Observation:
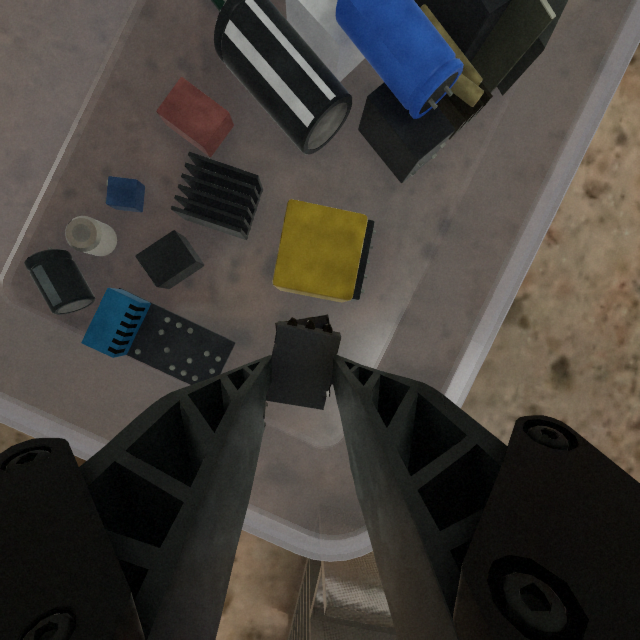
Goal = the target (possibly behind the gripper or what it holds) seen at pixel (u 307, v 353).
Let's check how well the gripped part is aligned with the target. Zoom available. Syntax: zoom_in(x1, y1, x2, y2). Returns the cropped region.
zoom_in(210, 270, 370, 430)
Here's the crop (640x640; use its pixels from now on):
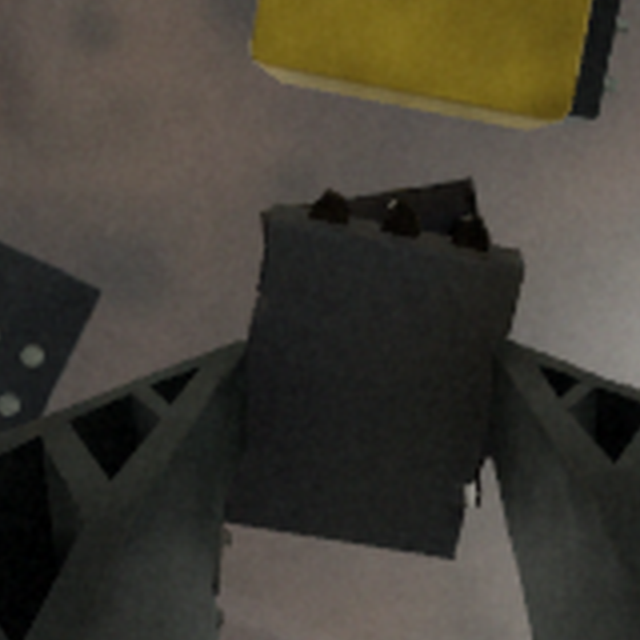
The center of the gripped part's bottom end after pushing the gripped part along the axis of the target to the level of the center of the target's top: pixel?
(368, 351)
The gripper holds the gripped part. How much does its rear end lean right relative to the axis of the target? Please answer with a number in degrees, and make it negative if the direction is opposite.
1
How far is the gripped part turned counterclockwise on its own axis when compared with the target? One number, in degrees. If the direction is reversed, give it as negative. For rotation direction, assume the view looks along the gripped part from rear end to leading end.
-20
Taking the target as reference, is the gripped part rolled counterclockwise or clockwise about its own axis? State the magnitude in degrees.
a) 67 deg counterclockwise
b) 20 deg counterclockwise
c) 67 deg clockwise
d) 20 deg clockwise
d
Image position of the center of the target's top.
(388, 334)
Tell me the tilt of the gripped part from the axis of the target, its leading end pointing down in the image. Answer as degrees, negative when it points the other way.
-15
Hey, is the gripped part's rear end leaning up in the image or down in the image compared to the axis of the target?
Down
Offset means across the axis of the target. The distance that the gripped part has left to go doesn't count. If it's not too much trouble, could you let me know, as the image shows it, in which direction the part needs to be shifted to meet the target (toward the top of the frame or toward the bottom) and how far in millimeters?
Toward the top of the frame, 2 mm
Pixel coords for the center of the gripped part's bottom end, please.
(366, 372)
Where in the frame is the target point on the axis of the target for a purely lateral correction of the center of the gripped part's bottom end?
(388, 353)
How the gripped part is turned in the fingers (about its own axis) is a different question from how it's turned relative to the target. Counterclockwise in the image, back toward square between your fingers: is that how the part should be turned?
Yes
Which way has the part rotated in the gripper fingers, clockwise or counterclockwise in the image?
Clockwise
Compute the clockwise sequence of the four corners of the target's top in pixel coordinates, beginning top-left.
(257, 210), (474, 176), (517, 456), (301, 491)
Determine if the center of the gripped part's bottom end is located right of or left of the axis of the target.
Left
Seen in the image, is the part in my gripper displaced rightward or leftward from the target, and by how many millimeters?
Leftward, 2 mm
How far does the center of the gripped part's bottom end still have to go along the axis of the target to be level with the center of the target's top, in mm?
Can't tell exactly from nearly end-on: about 3 to 16 mm. A look from the side would settle it.
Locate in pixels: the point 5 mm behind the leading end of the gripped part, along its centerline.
(365, 399)
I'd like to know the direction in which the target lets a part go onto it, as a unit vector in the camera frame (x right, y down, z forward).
[-0.04, -0.02, 1.00]
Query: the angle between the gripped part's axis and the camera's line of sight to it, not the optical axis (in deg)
24
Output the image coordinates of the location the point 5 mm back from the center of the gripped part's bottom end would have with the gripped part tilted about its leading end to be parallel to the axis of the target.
(365, 383)
